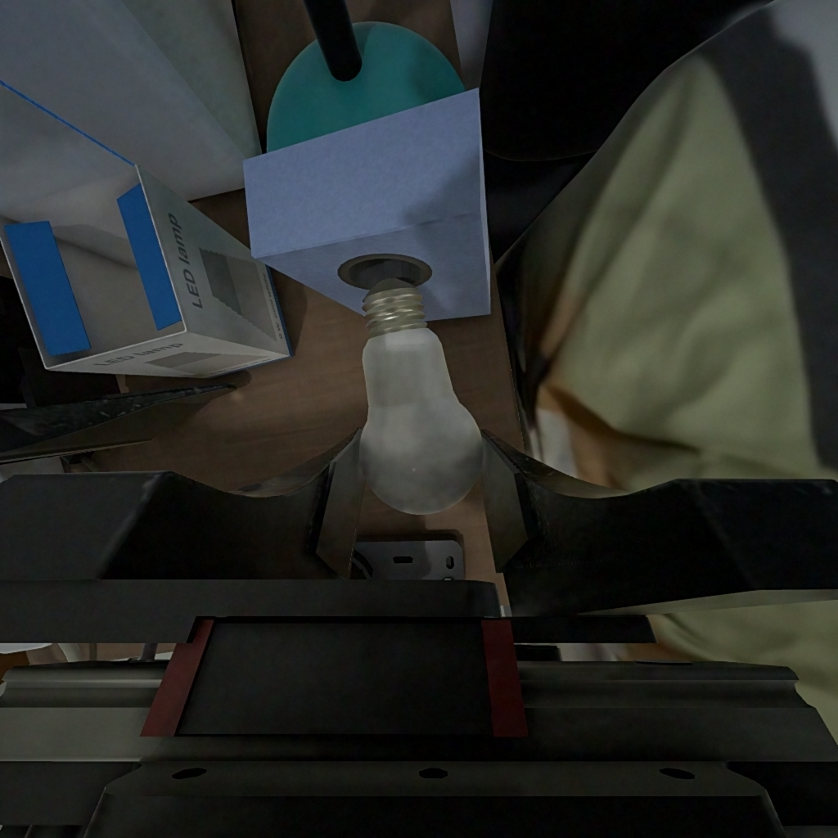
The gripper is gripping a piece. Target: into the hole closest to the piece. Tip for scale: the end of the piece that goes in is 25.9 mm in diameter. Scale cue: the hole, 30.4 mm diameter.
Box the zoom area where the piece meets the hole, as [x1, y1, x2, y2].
[230, 220, 540, 530]
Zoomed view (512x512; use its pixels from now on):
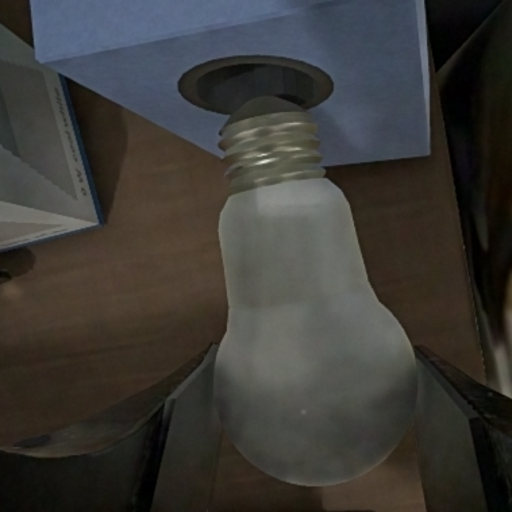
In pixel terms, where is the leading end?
(261, 101)
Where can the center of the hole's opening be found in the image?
(257, 91)
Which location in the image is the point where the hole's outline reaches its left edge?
(194, 91)
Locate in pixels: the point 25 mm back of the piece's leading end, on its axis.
(280, 202)
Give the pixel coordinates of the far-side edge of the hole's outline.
(258, 112)
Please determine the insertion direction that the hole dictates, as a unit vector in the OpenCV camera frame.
[-0.04, -0.99, -0.10]
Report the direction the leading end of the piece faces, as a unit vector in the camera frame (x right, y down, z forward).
[-0.18, -0.96, -0.21]
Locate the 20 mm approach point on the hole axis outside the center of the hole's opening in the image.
(261, 173)
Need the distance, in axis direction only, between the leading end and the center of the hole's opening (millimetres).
2
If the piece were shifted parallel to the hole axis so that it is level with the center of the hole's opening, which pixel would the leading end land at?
(260, 93)
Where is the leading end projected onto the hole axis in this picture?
(257, 98)
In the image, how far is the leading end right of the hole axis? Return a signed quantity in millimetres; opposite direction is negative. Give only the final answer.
1
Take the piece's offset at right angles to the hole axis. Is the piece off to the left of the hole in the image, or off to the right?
It's off to the right.
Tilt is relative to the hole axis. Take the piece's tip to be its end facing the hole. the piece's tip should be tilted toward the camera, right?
no
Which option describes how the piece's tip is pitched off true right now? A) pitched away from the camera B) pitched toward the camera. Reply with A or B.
B
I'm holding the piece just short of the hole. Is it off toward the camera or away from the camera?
It's off away from the camera.
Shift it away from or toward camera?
Toward
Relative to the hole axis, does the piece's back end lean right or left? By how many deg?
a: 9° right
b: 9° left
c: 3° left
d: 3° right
a
